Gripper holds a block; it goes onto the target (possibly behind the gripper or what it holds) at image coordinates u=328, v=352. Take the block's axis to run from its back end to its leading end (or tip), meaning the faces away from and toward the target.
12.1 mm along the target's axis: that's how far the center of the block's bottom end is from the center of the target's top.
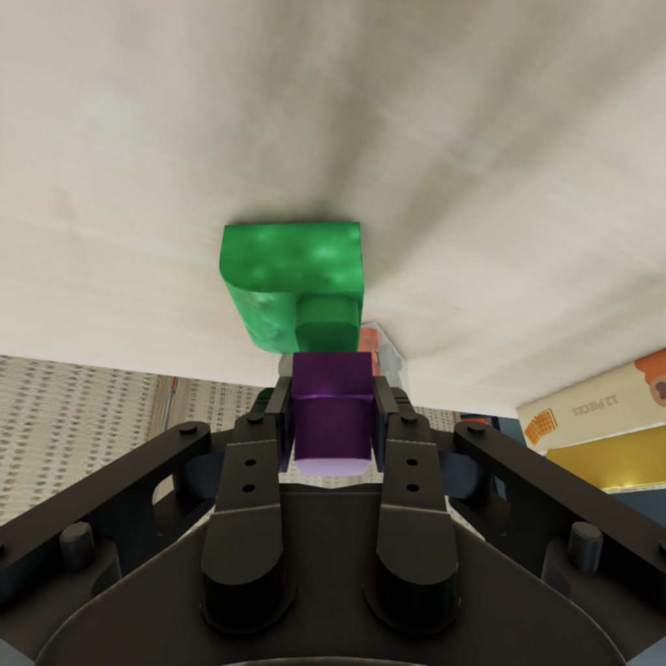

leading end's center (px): (332, 379)
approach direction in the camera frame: [-0.02, -0.88, 0.47]
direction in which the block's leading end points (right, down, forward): [-0.01, -0.89, 0.45]
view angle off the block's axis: 70.5 deg
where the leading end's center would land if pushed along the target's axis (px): (331, 355)
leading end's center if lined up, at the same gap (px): (328, 376)
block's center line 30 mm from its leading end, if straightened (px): (333, 445)

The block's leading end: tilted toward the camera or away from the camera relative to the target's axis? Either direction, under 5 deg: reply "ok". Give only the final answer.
ok

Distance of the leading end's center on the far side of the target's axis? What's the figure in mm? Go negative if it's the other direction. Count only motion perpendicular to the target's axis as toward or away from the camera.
3

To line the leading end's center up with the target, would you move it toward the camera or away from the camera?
toward
